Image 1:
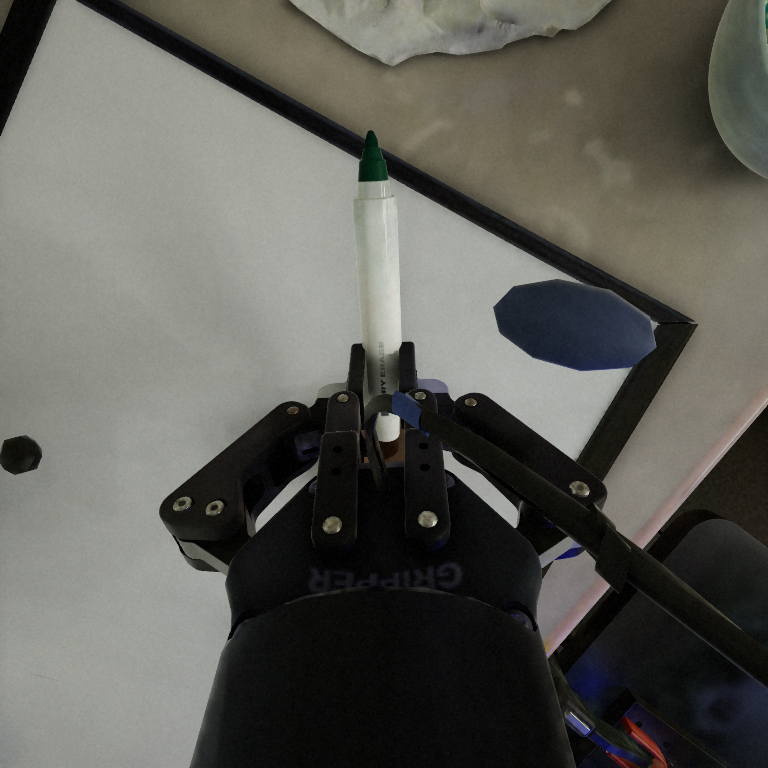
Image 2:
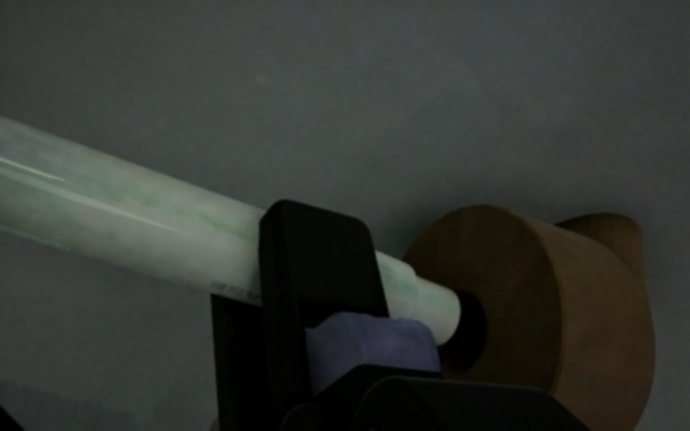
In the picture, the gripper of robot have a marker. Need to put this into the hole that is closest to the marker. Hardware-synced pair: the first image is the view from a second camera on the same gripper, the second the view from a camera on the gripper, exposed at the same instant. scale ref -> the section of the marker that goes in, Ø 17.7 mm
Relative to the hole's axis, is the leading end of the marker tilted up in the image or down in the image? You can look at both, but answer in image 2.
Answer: Down

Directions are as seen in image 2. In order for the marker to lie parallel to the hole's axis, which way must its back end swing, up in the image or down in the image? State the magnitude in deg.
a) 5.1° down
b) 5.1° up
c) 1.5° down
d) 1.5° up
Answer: a

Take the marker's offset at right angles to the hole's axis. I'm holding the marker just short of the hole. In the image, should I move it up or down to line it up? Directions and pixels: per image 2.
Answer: down

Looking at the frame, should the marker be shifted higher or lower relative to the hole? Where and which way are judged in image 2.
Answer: Lower

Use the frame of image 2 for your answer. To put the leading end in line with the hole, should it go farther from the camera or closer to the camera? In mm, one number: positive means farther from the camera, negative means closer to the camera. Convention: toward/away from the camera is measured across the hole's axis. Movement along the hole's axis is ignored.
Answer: 3

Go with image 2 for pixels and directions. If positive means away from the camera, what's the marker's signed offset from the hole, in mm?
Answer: -3 mm

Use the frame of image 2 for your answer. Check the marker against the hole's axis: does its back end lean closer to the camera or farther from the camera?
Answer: Farther

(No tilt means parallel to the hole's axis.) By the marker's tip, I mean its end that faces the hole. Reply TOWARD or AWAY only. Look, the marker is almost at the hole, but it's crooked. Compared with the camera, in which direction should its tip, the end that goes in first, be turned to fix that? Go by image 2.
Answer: AWAY
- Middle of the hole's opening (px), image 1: (379, 446)
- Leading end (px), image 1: (386, 435)
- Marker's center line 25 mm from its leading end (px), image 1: (384, 392)
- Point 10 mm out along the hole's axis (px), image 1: (378, 431)
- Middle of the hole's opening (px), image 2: (455, 331)
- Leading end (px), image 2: (442, 317)
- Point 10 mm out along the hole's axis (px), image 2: (422, 325)
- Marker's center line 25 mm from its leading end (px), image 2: (350, 287)
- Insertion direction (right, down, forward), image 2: [0.83, 0.24, 0.51]
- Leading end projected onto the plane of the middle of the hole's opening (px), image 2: (465, 322)
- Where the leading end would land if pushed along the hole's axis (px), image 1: (387, 445)

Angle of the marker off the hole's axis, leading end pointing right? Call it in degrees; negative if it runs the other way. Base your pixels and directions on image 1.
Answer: -0.3

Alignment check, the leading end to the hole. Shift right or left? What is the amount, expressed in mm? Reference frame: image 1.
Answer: 4 mm left
